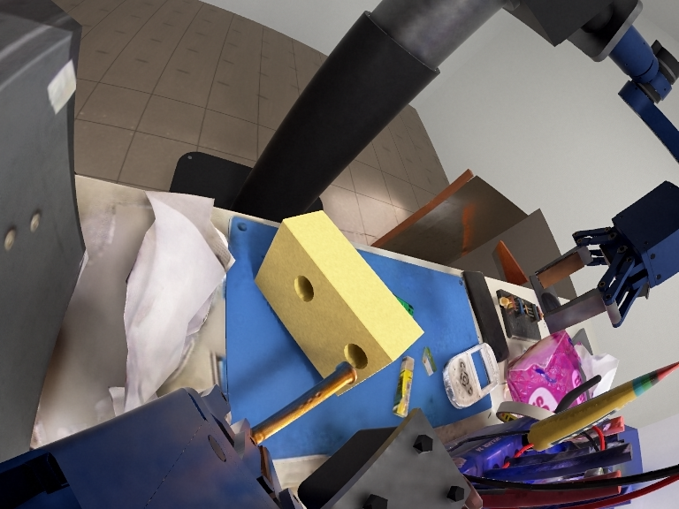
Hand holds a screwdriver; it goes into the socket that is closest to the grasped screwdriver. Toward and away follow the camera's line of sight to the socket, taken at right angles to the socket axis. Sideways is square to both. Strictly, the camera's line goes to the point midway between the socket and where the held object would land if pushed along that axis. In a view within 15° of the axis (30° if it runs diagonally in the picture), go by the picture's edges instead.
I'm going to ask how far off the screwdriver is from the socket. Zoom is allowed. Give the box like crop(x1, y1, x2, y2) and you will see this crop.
crop(280, 310, 400, 430)
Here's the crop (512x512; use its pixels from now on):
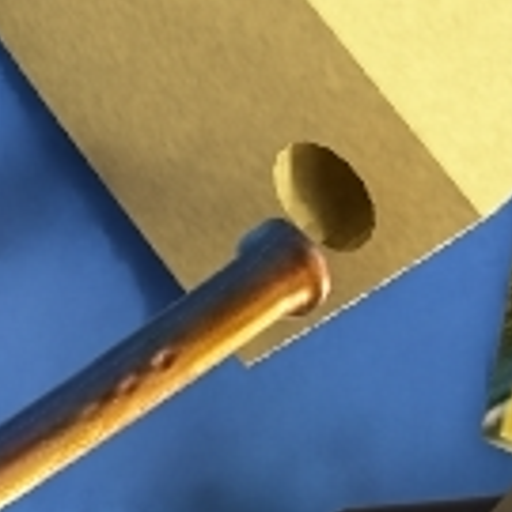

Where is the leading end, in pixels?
(303, 254)

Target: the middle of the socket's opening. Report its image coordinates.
(323, 197)

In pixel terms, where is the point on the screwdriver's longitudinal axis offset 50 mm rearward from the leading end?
(26, 448)

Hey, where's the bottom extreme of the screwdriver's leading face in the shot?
(334, 294)

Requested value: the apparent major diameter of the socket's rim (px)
126 px

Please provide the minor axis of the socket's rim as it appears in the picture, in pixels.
79 px

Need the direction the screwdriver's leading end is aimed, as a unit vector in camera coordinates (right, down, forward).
[0.73, -0.36, 0.58]

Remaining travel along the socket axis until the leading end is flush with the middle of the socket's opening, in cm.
0.8 cm

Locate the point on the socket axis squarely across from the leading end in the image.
(290, 222)

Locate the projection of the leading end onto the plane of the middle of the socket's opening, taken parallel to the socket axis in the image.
(336, 229)

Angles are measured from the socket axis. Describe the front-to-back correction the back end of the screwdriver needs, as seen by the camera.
Leaning toward the camera

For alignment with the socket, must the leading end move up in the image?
Yes
